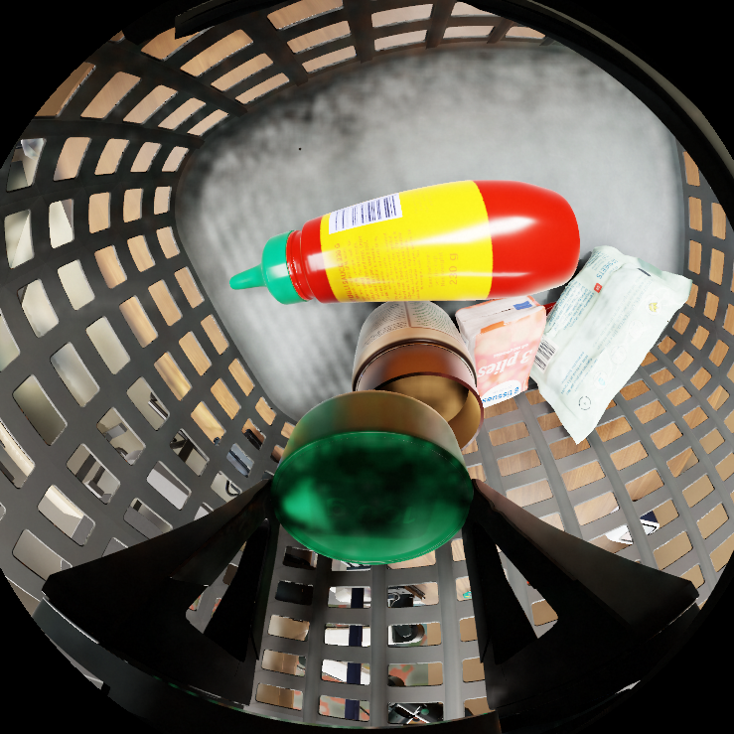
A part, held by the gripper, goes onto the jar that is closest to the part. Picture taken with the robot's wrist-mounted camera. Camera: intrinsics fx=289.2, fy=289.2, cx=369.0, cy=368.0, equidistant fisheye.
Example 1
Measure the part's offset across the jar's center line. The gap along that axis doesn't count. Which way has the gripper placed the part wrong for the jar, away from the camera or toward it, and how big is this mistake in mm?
Toward the camera, 2.0 mm.

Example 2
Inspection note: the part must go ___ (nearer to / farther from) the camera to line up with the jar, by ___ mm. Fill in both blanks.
Farther from, 2.0 mm

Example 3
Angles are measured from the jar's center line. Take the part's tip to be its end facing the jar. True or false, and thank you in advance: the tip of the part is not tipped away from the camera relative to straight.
False

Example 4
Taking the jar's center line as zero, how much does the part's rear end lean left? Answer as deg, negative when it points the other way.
-2

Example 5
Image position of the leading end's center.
(372, 468)

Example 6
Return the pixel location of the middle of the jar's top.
(420, 426)

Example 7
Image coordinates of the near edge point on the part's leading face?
(363, 390)

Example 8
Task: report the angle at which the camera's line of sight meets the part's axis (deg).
41°

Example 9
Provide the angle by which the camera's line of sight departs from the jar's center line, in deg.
45°

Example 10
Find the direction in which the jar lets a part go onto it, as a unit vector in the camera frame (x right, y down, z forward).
[0.04, -0.55, 0.83]

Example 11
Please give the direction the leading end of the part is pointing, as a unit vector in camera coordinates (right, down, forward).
[0.02, -0.36, 0.93]

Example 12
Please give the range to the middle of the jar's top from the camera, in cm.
13.1 cm

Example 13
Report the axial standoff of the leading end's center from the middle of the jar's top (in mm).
23.8 mm

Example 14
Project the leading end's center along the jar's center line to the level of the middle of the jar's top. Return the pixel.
(374, 425)

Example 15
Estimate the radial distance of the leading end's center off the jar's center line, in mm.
20.6 mm
